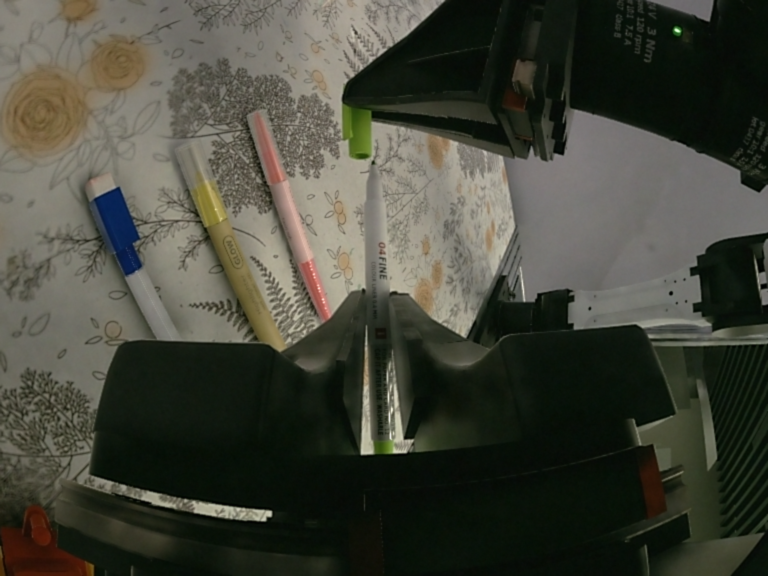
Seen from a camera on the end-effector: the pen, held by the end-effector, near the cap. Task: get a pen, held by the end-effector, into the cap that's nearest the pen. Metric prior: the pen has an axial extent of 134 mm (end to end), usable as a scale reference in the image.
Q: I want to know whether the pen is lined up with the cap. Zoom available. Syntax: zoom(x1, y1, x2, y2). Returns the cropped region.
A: zoom(330, 130, 430, 230)
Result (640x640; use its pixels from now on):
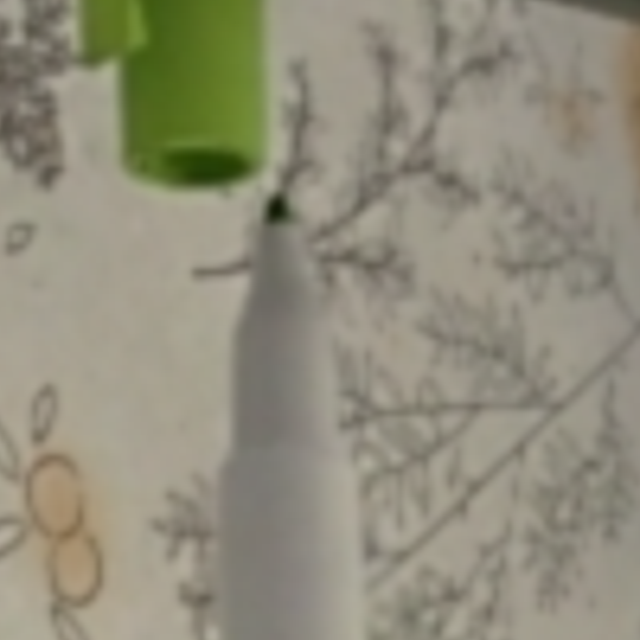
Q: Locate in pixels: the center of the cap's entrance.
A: (193, 166)
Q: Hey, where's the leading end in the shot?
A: (277, 192)
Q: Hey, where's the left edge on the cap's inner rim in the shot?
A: (137, 167)
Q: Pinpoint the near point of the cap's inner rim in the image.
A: (192, 147)
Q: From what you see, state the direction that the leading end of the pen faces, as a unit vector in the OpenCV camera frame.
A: [-0.04, -0.98, 0.19]
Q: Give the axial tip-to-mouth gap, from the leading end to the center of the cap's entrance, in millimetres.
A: 2.9
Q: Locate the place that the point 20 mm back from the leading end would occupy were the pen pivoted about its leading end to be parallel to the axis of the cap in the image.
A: (283, 449)
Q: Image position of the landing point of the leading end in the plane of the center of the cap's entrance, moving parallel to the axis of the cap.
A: (276, 156)
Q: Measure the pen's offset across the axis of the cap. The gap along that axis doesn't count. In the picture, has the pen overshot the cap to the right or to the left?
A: It has overshot to the right.
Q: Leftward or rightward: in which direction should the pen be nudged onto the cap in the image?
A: Leftward
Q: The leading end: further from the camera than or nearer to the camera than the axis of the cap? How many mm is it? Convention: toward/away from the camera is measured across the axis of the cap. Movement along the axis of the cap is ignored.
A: 1.8 mm nearer
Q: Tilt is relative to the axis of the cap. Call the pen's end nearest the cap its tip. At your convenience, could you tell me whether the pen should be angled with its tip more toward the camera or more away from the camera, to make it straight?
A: Toward
